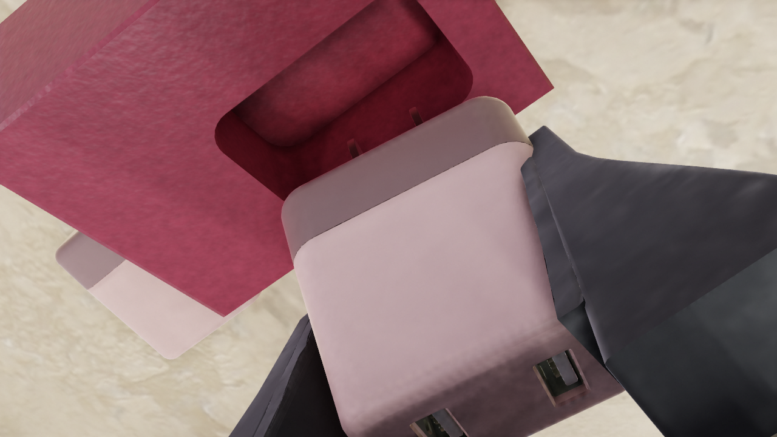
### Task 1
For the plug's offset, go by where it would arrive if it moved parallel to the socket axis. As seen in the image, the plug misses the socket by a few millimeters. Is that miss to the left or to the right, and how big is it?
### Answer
To the right, 5.0 mm

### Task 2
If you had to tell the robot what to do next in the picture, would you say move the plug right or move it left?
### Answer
I'd say move it left.

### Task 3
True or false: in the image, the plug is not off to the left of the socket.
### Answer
True

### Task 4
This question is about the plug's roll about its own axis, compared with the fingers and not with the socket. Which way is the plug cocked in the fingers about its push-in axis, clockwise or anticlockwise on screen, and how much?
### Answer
clockwise, 15.8°

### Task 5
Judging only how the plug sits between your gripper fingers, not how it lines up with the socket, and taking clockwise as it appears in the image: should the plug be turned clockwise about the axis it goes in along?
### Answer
No

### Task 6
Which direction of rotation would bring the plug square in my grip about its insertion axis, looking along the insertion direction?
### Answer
Counterclockwise

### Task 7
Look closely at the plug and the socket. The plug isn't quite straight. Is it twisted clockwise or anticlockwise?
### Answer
clockwise

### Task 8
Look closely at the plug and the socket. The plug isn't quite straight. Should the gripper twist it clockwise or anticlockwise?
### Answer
anticlockwise

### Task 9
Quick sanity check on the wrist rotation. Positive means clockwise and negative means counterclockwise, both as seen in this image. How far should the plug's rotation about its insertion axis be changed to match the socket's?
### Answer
-10.7°

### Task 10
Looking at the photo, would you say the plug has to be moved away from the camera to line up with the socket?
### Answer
No
